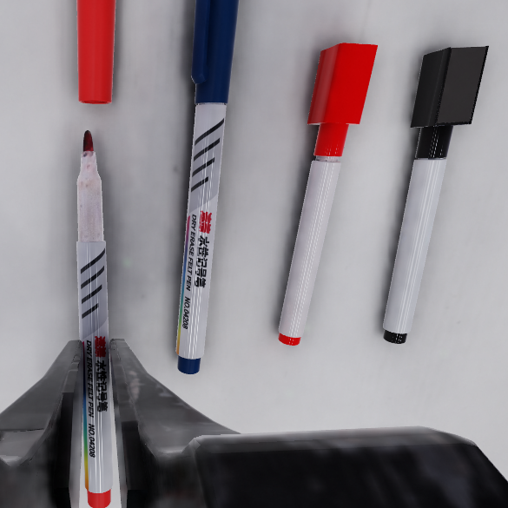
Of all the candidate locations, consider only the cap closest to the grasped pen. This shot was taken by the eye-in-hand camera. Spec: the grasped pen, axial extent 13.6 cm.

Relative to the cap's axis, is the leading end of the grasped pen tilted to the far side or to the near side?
Far side

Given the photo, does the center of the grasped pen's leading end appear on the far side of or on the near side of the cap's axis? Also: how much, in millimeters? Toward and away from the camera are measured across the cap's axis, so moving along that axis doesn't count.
Unclear from this view: probably between 6.0 mm to the near side and 9.0 mm to the far side. A closer look or another angle would help.

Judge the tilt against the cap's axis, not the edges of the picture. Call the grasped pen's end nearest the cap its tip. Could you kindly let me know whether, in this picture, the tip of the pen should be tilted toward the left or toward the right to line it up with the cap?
The tip should be tilted toward the right.

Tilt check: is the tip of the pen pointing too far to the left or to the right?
left
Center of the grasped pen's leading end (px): (87, 130)
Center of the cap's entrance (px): (95, 102)
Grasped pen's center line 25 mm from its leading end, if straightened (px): (87, 207)
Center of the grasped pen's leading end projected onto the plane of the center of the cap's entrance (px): (87, 101)
